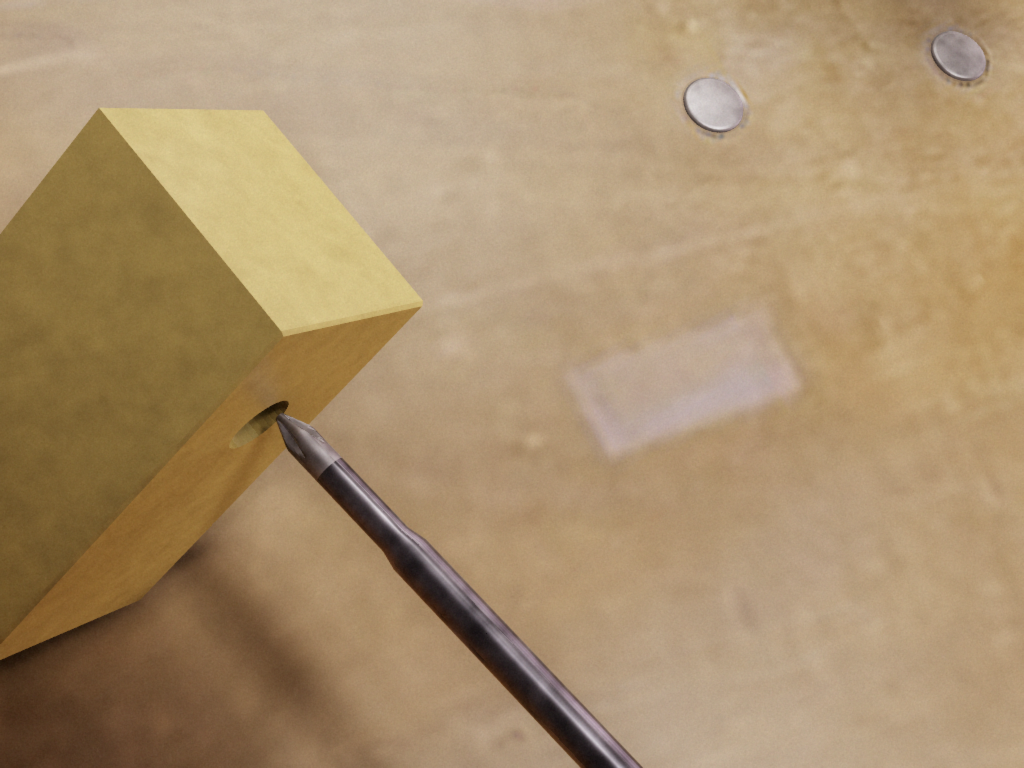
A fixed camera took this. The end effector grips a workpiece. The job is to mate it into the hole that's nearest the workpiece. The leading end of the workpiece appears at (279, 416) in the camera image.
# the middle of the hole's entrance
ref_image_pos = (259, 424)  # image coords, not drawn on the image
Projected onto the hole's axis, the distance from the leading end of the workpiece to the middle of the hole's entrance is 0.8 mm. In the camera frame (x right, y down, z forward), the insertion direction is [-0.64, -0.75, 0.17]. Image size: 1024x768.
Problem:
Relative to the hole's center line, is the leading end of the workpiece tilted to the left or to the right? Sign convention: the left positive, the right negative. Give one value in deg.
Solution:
+4

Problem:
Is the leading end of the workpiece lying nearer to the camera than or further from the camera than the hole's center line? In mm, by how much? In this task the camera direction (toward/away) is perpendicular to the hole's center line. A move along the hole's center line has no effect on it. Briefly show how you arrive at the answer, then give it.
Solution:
Leading end at (279, 416), hole at (259, 424)
Gap along the axis ≈ 0.8 mm
Pushed straight in, it lands at (275, 412)
Its miss has a component of 0.4 px further from the camera
Scale that way ≈ 1.68 px/mm
Offset = 0.4 / 1.68 = 0.2 mm
Final answer: 0.2 mm further
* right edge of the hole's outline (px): (288, 401)
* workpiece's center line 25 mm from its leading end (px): (395, 539)
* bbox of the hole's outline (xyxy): [229, 400, 288, 448]
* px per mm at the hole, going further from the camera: 1.7
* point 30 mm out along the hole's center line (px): (387, 584)
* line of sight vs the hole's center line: 76°
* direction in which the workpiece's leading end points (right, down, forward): [-0.69, -0.70, 0.16]
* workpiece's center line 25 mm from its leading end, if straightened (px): (385, 548)
